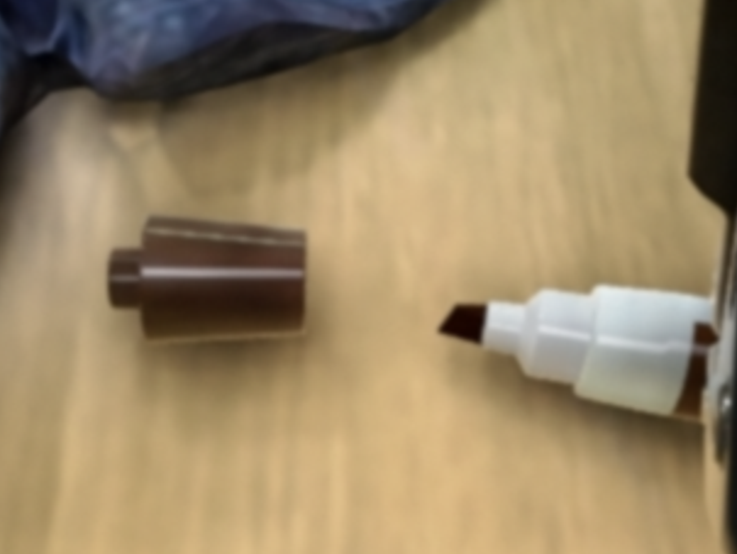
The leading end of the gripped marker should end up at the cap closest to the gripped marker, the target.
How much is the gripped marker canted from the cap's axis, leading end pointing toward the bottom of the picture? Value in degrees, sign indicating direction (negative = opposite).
-8

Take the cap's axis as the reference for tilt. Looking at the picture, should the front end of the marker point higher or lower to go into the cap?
lower

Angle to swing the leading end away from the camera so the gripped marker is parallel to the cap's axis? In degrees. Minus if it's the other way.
-7

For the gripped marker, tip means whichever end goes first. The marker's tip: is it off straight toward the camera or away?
Away, by 7°.

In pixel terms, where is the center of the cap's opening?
(305, 281)

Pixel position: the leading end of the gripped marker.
(439, 320)

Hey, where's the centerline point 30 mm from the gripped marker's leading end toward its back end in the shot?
(654, 354)

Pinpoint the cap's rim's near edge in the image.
(305, 280)

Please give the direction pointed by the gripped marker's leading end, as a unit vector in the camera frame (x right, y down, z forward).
[-0.97, -0.17, 0.19]

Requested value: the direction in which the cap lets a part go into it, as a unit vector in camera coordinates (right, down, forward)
[-1.00, -0.03, 0.09]

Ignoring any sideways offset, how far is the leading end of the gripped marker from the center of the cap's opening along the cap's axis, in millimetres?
19.5 mm

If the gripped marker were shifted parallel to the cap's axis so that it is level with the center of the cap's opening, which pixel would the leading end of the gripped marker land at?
(304, 317)

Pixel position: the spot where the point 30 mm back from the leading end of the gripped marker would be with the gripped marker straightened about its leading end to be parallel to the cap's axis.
(652, 324)
